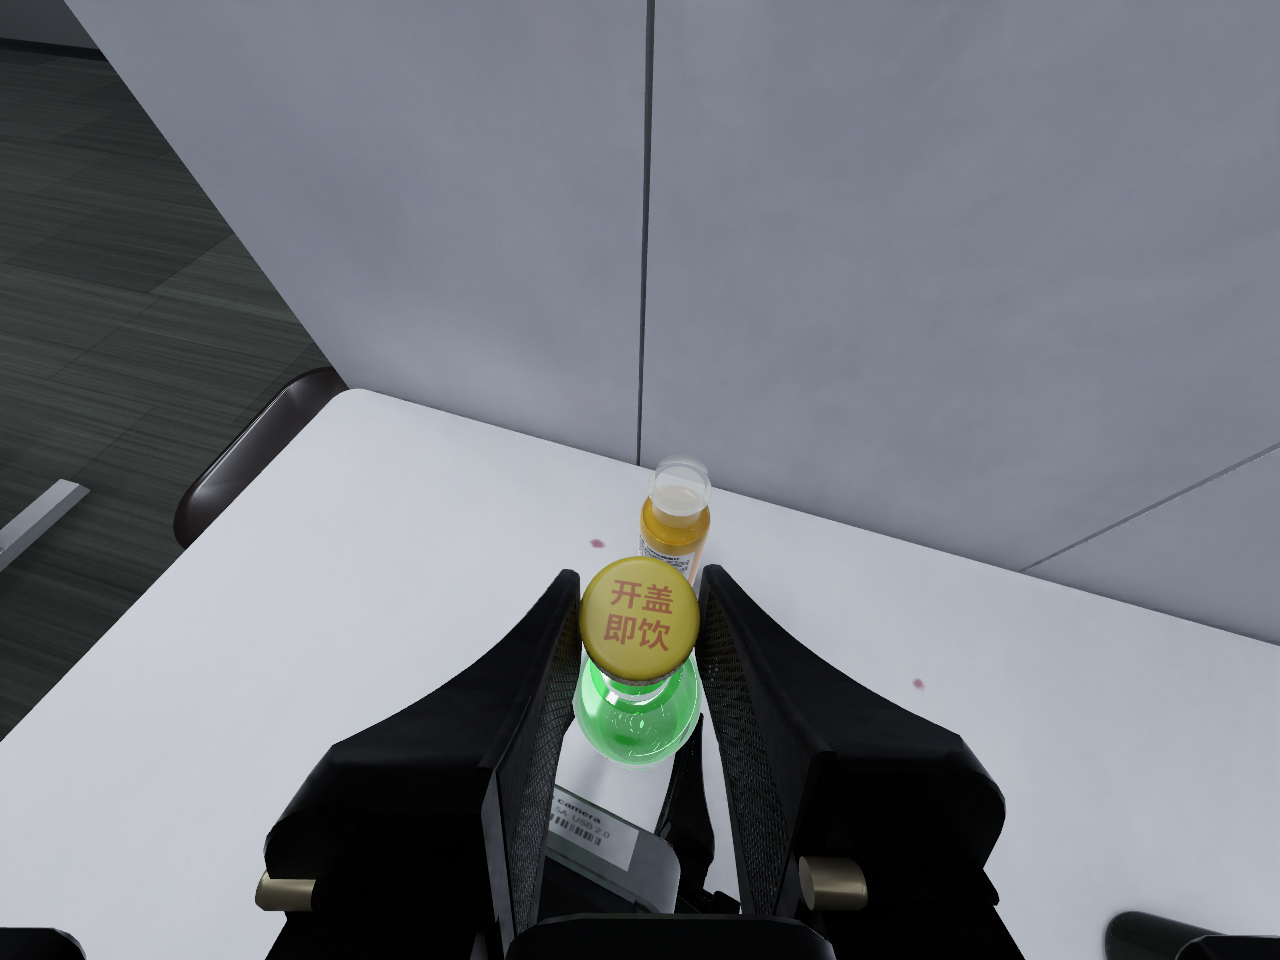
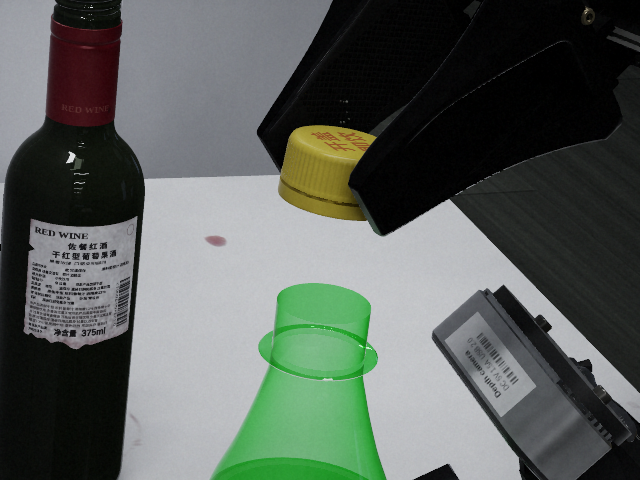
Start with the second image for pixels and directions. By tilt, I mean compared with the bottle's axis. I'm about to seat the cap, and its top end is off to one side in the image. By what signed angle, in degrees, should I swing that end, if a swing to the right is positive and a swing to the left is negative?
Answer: -4°
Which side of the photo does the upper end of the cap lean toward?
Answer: The right.
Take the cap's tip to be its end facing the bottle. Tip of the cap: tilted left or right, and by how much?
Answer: Left by 4°
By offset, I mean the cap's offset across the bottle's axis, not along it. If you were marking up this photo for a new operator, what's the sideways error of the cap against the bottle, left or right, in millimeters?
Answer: Left, 0.7 mm
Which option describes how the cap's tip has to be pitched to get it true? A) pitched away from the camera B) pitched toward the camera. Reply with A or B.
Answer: A
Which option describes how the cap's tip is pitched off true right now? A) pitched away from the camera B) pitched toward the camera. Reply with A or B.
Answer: B
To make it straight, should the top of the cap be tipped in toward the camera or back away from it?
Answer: It should be tipped 4 degrees in toward the camera.
